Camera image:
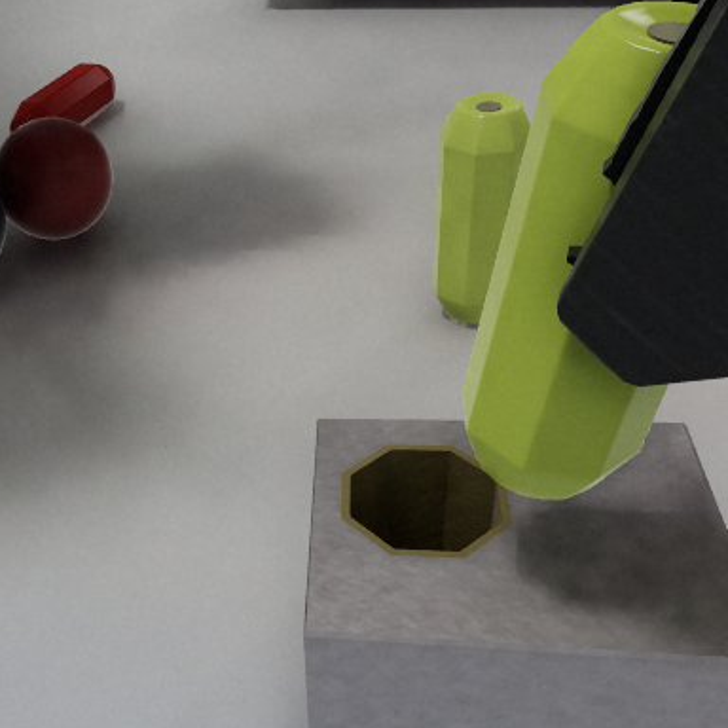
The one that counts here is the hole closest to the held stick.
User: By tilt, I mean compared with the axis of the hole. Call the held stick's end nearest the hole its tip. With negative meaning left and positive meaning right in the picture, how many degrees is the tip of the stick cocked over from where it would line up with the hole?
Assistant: -8°

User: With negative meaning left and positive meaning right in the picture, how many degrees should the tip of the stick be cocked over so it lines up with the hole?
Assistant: 8°

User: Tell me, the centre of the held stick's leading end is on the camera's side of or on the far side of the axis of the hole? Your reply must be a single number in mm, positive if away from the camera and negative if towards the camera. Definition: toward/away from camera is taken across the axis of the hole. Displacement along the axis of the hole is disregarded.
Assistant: -7.9

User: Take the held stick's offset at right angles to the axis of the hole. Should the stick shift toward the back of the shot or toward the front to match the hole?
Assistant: Toward the back

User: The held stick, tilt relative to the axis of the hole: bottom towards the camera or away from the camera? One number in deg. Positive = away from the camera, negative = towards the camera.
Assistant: 1

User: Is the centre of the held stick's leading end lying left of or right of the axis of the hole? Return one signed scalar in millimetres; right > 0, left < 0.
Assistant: 12.8
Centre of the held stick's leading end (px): [532, 462]
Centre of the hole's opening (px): [423, 497]
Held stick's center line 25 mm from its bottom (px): [592, 289]
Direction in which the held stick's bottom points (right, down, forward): [0.03, 0.77, 0.64]
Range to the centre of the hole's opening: 14.3 cm
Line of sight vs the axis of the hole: 46°

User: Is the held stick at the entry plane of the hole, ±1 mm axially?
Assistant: No
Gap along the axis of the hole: 15.5 mm
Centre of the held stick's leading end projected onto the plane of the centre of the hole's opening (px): [520, 551]
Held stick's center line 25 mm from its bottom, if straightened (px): [557, 284]
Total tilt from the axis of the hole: 8°
